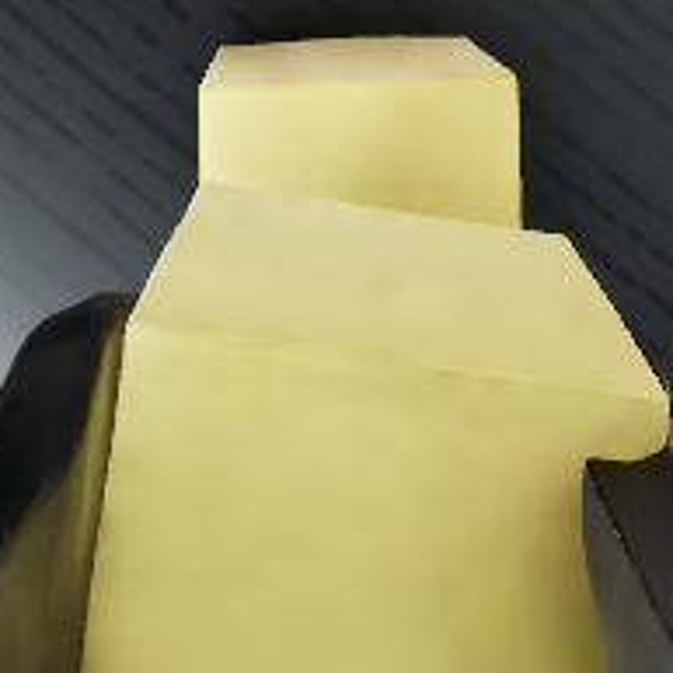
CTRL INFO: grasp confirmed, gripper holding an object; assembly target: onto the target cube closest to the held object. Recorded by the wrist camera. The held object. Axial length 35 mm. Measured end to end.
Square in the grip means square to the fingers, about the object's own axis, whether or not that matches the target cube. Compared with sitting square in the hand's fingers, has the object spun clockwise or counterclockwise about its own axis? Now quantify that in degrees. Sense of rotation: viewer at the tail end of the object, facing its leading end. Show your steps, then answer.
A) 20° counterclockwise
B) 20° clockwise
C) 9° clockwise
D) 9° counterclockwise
Across its leading end, its midline runs from [179, 353] to [548, 412]
Square in the fingers, that would run from [177, 382] to [551, 382]
So it's rolled about 9° clockwise
Answer: C
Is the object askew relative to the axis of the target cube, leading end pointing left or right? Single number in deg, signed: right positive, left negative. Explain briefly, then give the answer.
Leading end at [362, 382]
30 mm back along its center line: [366, 582]
If it were straight, that would be at [376, 580]
The difference has a component of 10.2 px left
At about 15.38 px/mm, that's 10.2 / 15.38 = 0.7 mm
Its tail end leans asin(0.7 / 30) = 1° that way, so its leading end points right
Answer: 1
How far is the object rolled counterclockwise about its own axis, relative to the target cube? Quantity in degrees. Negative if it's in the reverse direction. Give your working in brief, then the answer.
Across its leading end, its midline runs from [179, 353] to [548, 412]
Matched to the target cube, that would run from [177, 383] to [551, 381]
So it's rolled about 10° clockwise
Answer: -10
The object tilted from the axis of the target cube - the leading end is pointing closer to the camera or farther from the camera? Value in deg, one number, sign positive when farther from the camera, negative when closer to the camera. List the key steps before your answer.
Leading end at [362, 382]
30 mm back along its center line: [366, 582]
If it were straight, that would be at [376, 580]
The difference has a component of 0.8 px farther from the camera
At about 14.8 px/mm, that's 0.8 / 14.8 = 0.1 mm
Its tail end leans asin(0.1 / 30) = 0° that way
Answer: 0
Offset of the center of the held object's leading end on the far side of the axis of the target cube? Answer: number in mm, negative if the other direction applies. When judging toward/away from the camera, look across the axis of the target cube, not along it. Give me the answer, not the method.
8.3
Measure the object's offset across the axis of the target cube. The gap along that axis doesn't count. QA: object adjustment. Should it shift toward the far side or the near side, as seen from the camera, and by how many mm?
Near side, 8.3 mm
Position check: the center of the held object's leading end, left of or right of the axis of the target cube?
Left
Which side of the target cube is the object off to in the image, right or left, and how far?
Left, 1.1 mm
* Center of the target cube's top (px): [361, 237]
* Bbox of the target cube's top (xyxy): [194, 74, 526, 396]
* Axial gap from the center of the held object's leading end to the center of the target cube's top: 16.9 mm
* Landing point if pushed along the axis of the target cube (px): [357, 314]
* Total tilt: 1°
